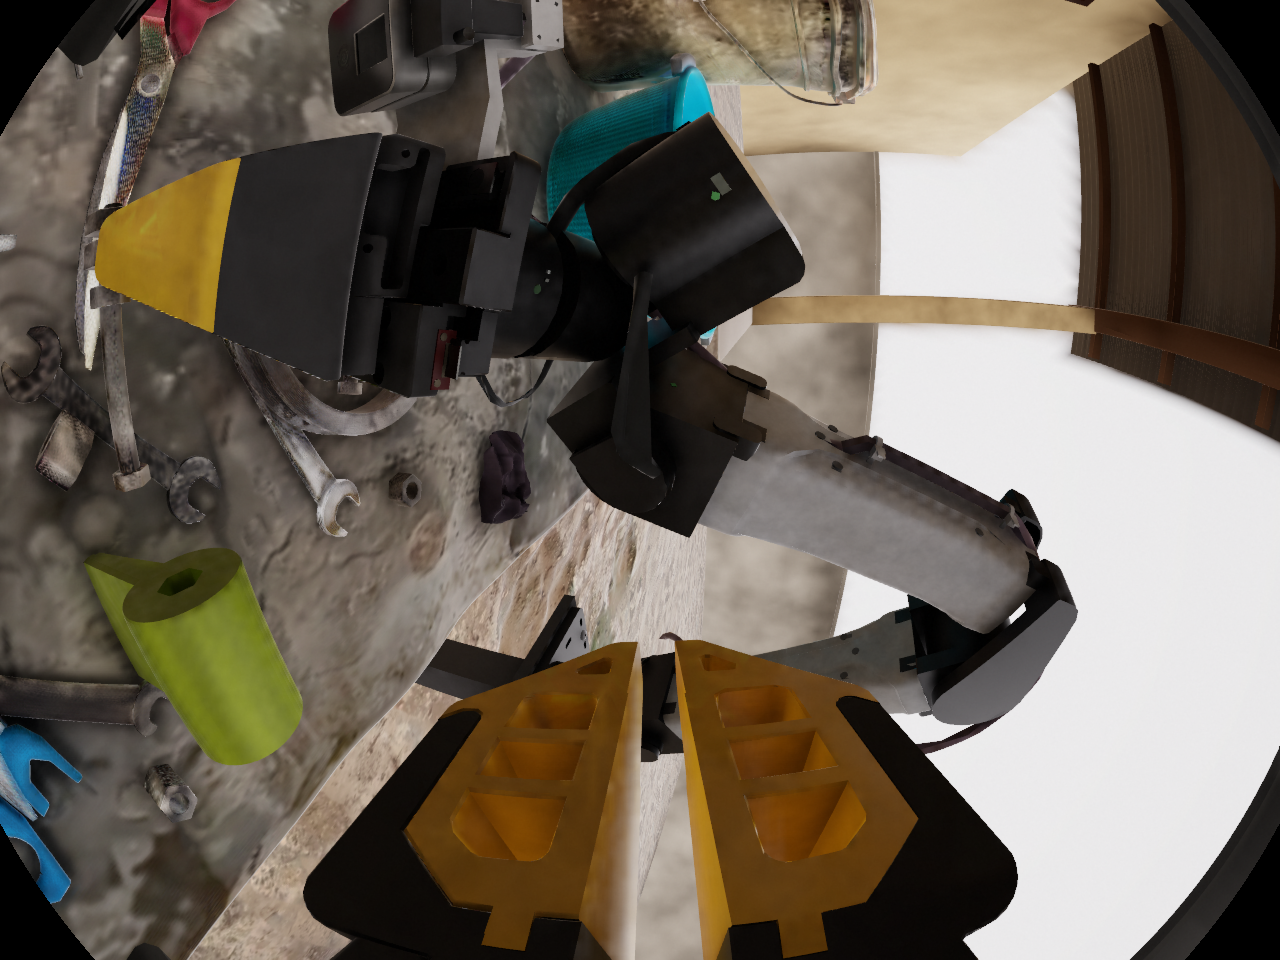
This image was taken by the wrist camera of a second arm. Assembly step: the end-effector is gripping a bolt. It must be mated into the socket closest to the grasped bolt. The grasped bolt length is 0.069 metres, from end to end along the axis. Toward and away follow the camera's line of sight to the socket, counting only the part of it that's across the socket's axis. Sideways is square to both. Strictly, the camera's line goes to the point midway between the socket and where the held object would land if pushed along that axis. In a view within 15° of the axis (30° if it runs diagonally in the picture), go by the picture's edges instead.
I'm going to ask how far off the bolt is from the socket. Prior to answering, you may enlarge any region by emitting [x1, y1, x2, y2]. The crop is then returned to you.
[0, 350, 380, 730]
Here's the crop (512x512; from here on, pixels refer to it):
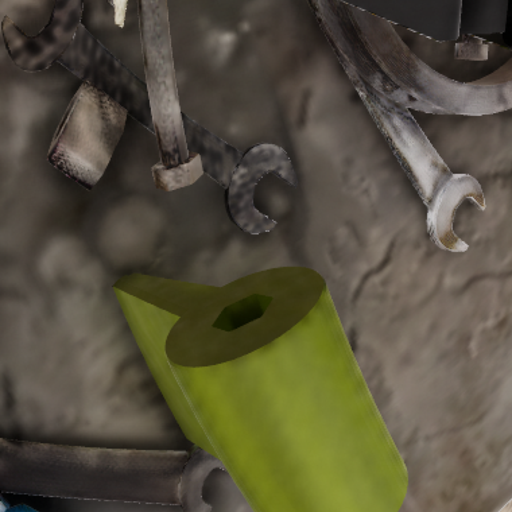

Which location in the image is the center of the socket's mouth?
[242, 311]

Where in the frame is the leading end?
[179, 180]

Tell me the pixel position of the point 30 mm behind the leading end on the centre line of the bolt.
[153, 21]

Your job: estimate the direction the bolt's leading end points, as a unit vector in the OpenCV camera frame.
[-0.10, 0.93, 0.36]

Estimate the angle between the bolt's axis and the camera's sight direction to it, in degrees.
74°

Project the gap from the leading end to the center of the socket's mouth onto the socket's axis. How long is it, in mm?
29.1 mm

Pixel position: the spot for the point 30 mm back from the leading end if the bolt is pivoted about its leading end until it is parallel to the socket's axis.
[145, 23]

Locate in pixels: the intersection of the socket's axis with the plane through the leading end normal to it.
[195, 175]

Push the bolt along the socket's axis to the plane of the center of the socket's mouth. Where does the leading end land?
[227, 316]

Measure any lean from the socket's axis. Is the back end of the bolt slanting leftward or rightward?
It slants rightward.

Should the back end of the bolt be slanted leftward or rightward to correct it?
It should be slanted leftward.

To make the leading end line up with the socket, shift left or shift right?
right

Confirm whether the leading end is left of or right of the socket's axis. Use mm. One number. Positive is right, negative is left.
-3.5
